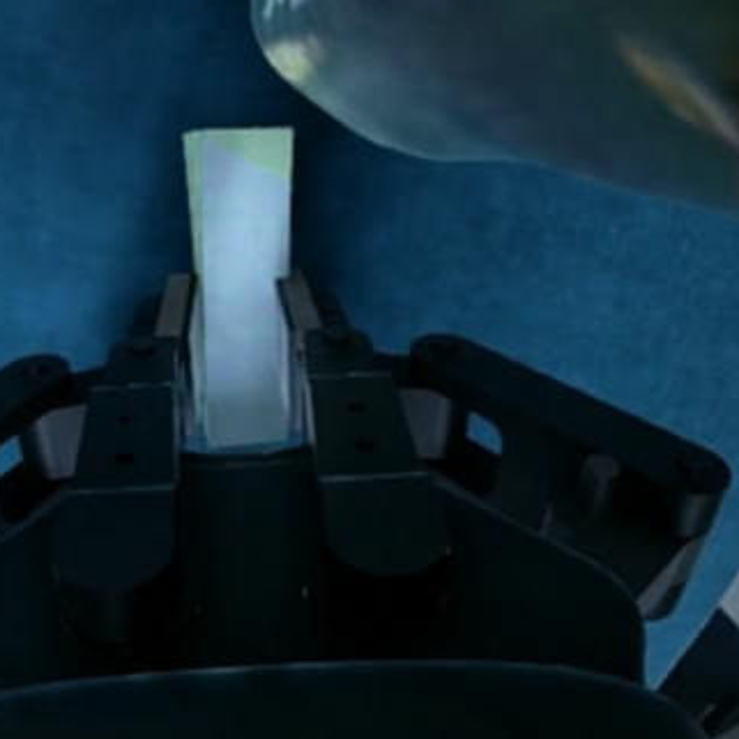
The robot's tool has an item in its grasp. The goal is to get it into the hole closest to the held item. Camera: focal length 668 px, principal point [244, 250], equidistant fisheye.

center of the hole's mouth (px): [243, 465]
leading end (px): [245, 436]
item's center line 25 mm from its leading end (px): [243, 343]
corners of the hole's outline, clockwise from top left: [198, 454], [286, 451], [291, 477], [198, 480]
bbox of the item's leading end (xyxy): [204, 425, 287, 448]
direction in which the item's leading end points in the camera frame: [0.01, 0.98, 0.20]
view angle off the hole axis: 59 deg
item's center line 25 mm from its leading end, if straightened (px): [244, 343]
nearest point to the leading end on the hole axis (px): [243, 451]
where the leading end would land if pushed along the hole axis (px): [245, 450]

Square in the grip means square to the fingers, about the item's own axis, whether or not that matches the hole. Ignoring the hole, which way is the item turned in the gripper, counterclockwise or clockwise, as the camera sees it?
It's turned counterclockwise in the gripper.

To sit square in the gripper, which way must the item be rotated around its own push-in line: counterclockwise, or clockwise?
It must be rotated clockwise, by 7 degrees.

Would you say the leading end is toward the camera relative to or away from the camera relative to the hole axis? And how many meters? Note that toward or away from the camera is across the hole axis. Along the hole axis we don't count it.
away, 0.0074 m

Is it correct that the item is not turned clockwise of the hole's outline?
Yes

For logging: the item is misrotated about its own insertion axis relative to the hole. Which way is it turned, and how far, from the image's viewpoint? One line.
counterclockwise 5 degrees
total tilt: 1 deg
